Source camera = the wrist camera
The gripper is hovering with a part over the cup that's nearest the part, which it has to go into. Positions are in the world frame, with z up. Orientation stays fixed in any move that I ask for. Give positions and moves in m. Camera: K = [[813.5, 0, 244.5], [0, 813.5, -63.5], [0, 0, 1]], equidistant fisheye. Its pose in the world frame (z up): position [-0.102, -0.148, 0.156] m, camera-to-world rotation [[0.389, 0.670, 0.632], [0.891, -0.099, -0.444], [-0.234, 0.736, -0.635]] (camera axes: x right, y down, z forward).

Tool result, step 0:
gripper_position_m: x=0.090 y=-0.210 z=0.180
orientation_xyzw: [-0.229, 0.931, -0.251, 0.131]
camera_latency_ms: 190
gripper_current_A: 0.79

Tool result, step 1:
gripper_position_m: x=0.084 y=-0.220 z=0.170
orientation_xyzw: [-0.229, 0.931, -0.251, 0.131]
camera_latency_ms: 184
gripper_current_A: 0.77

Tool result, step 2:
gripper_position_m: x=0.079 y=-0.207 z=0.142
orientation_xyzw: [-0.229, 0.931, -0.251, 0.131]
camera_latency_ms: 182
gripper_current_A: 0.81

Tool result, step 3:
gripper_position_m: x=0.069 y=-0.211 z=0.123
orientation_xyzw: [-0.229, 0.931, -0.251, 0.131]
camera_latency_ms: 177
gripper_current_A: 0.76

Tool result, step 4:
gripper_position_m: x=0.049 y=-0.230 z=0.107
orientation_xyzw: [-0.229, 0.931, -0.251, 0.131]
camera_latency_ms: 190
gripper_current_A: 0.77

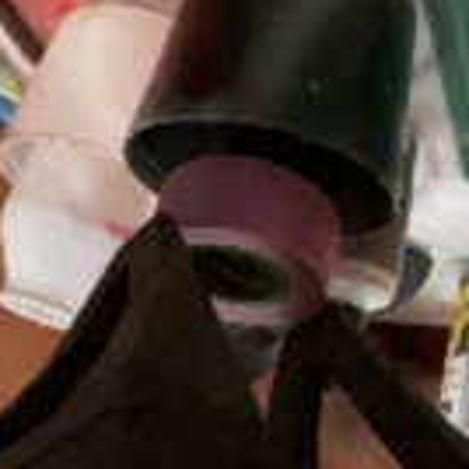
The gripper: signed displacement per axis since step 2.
x=-0.030 y=-0.023 z=-0.035
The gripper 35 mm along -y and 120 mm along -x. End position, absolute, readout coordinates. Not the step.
x=-0.071 y=-0.265 z=0.107
